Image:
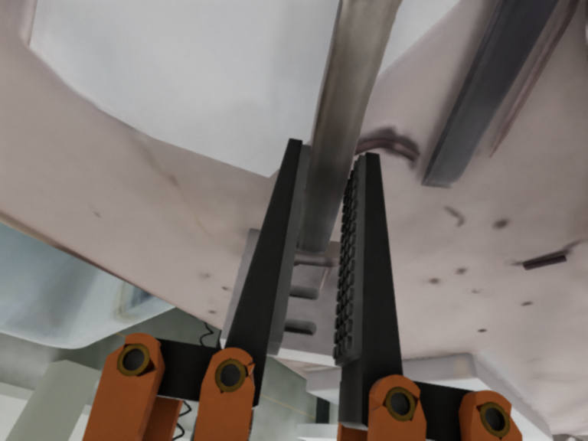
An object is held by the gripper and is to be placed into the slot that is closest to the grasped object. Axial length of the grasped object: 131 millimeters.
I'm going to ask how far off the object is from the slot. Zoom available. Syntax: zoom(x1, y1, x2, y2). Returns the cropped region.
zoom(210, 140, 410, 340)
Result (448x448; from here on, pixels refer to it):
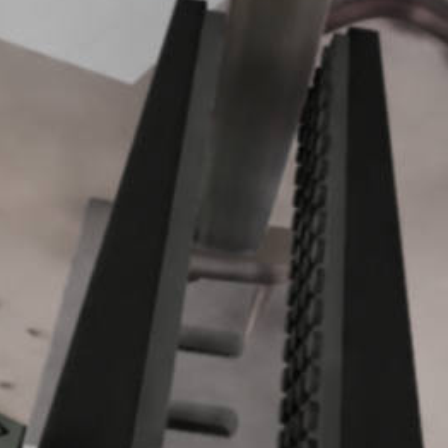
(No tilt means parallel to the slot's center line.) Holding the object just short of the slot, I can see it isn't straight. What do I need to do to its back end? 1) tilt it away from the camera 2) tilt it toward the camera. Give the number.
2
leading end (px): [194, 332]
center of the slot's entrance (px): [181, 337]
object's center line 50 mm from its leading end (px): [230, 176]
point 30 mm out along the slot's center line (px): [196, 268]
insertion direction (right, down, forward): [-0.11, 0.63, 0.77]
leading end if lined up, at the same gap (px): [182, 331]
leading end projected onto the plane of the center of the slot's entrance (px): [193, 339]
